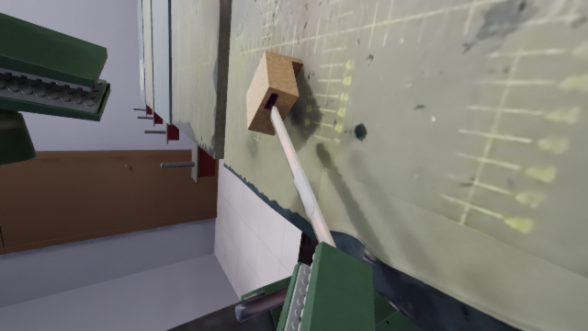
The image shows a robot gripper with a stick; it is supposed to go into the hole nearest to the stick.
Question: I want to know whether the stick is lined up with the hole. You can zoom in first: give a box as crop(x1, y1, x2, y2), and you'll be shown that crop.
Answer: crop(230, 70, 330, 170)
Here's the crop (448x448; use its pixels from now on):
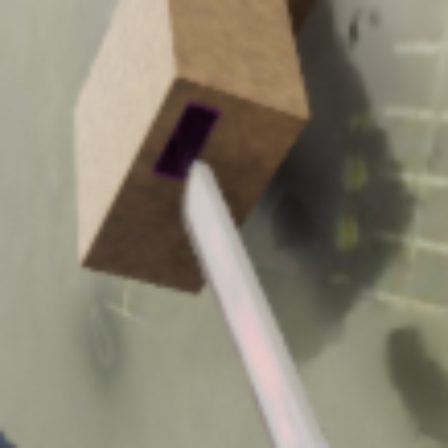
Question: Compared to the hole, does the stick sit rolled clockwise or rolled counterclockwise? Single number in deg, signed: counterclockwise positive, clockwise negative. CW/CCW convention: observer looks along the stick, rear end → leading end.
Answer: 12
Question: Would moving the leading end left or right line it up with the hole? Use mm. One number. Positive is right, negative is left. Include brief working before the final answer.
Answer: Leading end at (190, 181), hole at (186, 142)
Gap along the axis ≈ 9.2 mm
Pushed straight in, it lands at (186, 141)
Its miss has a component of 0.5 px right
Scale that way ≈ 6.45 px/mm
Offset = 0.5 / 6.45 = 0.1 mm
Answer: -0.1
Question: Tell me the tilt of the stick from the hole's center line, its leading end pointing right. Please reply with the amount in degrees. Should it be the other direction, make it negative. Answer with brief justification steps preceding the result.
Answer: Leading end at (190, 181)
30 mm back along its center line: (248, 323)
If it were straight, that would be at (208, 335)
The difference has a component of 41.7 px right
At about 7.42 px/mm, that's 41.7 / 7.42 = 5.6 mm
Its rear end leans asin(5.6 / 30) = 11° that way, so its leading end points left
Answer: -11
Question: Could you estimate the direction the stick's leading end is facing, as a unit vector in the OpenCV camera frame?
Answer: [-0.31, -0.77, 0.56]
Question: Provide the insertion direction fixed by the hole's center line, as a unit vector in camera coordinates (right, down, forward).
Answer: [-0.13, -0.82, 0.56]
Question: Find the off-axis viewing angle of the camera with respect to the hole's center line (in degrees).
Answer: 41
